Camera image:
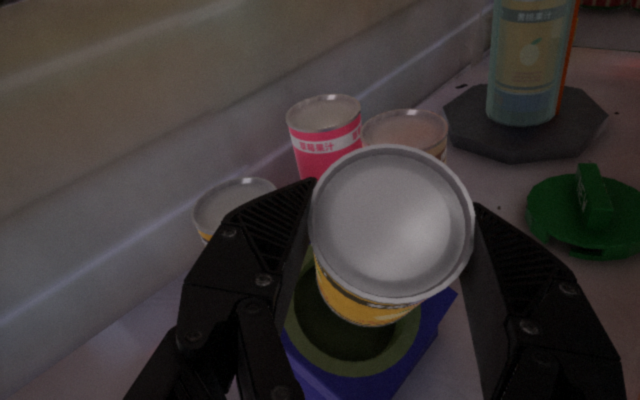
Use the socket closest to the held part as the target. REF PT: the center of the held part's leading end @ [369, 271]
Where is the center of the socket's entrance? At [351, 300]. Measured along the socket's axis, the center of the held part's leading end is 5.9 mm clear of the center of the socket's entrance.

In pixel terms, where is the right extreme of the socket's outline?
[407, 302]
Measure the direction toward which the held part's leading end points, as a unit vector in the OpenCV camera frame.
[0.02, 0.36, 0.93]
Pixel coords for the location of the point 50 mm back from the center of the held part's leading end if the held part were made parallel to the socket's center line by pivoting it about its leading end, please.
[394, 238]
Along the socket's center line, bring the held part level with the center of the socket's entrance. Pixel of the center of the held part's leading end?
[367, 274]
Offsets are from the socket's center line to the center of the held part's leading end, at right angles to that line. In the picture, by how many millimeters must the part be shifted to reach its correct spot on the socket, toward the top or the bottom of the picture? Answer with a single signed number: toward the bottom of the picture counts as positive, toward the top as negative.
+15 mm
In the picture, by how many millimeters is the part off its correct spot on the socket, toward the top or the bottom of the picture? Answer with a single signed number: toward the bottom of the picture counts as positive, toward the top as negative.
-15 mm
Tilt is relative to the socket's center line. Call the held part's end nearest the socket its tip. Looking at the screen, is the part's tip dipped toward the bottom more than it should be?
No
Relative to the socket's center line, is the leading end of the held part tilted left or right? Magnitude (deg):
right, 9°
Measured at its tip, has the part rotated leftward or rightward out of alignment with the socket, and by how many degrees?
Rightward, 9°
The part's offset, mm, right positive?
10 mm
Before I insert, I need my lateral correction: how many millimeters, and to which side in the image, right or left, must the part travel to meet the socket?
10 mm, left
